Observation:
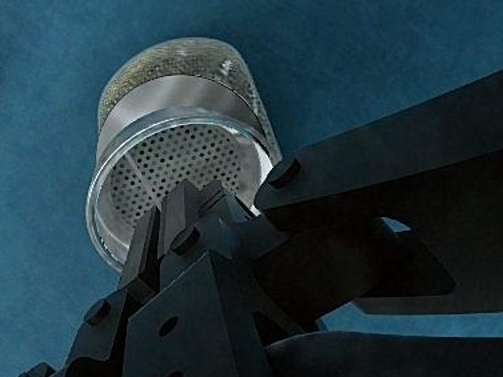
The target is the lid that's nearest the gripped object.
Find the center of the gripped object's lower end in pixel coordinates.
[177, 182]
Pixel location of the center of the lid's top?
[180, 162]
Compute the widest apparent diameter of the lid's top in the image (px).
176 px
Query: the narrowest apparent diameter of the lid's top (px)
170 px
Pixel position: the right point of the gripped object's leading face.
[253, 169]
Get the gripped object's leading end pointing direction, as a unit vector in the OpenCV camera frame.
[-0.28, -0.31, 0.91]
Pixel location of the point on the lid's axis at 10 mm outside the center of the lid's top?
[177, 167]
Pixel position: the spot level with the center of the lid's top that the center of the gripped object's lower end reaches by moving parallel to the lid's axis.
[192, 156]
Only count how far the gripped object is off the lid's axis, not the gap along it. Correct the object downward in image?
Yes
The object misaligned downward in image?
No
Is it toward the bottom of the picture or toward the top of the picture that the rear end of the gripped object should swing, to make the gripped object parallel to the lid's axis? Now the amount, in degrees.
Up, 18°
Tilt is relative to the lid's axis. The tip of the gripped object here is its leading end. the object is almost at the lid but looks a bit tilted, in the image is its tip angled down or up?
its tip is angled up.
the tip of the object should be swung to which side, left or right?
right
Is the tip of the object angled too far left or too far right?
Too far left
